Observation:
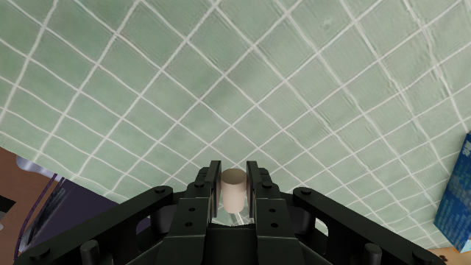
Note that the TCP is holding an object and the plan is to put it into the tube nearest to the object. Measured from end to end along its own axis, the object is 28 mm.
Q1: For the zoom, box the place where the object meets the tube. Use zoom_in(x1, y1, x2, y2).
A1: zoom_in(190, 150, 290, 250)
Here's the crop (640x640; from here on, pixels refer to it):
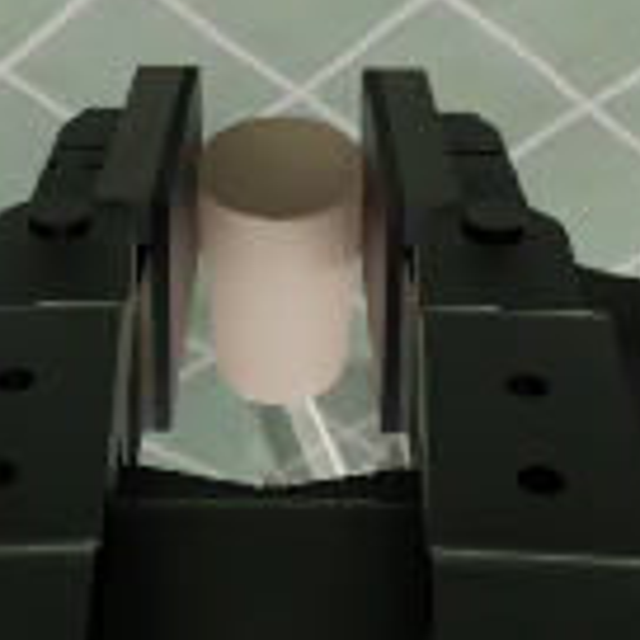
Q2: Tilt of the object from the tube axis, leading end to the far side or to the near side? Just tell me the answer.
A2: Near side
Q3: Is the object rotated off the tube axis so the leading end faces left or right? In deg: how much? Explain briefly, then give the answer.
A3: Leading end at (280, 357)
20 mm back along its center line: (280, 220)
If it were straight, that would be at (238, 250)
The difference has a component of 50.2 px right
At about 9.16 px/mm, that's 50.2 / 9.16 = 5.5 mm
Its tail end leans asin(5.5 / 20) = 16° that way, so its leading end points left
Answer: Left, 16°
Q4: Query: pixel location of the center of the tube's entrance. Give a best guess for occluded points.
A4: (321, 414)
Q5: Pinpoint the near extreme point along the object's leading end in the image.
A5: (300, 405)
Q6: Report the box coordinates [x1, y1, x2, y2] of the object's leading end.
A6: [213, 311, 346, 407]
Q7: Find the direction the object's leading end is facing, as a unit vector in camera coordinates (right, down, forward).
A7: [-0.01, 0.90, 0.43]
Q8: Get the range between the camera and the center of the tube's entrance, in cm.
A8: 18.9 cm
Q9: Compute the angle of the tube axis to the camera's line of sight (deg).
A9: 34°
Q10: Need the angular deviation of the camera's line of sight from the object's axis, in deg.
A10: 46°
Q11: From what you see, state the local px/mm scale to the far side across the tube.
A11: 7.1
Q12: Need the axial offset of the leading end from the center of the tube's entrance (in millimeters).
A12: 13.2 mm
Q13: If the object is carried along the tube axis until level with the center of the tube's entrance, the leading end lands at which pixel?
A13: (304, 421)
